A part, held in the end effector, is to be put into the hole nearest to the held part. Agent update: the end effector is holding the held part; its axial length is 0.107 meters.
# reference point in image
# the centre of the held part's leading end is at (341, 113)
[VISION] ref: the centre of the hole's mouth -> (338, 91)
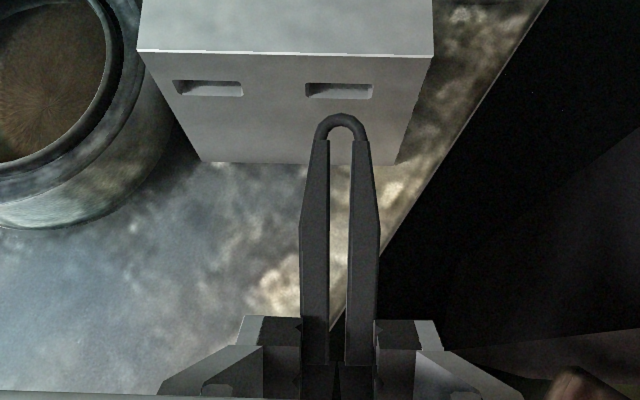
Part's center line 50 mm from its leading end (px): (338, 286)
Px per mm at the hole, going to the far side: 1.5
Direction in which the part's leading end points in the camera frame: [0.03, -0.96, 0.28]
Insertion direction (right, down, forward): [0.03, -0.96, 0.28]
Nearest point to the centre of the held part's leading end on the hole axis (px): (338, 129)
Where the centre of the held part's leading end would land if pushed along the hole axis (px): (341, 73)
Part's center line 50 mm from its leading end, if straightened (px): (338, 286)
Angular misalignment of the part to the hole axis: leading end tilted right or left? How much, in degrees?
0°
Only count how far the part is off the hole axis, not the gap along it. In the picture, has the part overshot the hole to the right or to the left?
It has overshot to the right.
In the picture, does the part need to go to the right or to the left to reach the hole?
It needs to go to the left.
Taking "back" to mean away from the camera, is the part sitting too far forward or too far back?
too far forward
